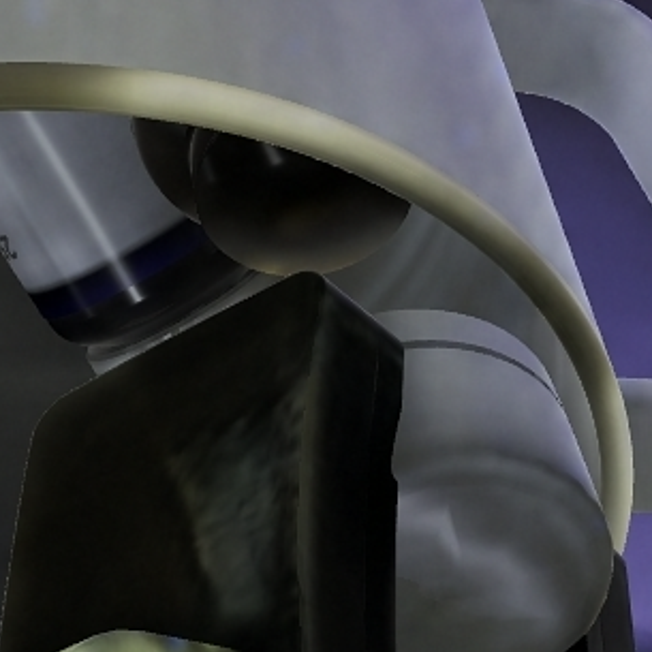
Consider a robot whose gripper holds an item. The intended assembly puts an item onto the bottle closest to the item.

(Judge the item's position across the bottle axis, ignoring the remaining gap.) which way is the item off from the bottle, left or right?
right
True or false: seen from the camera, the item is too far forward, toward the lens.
True
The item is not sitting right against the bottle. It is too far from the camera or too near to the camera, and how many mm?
Too near to the camera, by 2 mm.
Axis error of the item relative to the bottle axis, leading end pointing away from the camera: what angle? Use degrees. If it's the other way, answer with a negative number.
3
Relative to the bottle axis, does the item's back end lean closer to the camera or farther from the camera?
closer
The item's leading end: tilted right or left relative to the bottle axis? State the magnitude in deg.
left, 3°
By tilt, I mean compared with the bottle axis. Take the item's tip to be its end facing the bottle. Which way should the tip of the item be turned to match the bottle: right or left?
Right
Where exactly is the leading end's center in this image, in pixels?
(388, 446)
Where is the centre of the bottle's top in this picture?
(306, 191)
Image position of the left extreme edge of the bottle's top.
(196, 213)
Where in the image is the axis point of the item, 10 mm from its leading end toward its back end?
(423, 560)
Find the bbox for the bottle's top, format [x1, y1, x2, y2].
[195, 100, 416, 277]
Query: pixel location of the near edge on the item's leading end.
(360, 311)
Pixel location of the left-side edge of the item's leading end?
(215, 490)
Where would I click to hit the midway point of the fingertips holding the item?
(346, 481)
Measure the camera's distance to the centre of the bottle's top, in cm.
13.7 cm
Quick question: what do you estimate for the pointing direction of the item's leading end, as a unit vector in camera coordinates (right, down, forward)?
[-0.25, -0.61, 0.75]
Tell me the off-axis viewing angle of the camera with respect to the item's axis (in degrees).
43°
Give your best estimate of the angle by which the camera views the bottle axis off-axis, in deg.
38°
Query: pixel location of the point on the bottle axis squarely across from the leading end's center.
(363, 471)
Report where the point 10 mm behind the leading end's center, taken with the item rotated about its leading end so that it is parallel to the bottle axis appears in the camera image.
(415, 569)
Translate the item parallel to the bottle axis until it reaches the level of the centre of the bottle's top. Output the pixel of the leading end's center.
(327, 167)
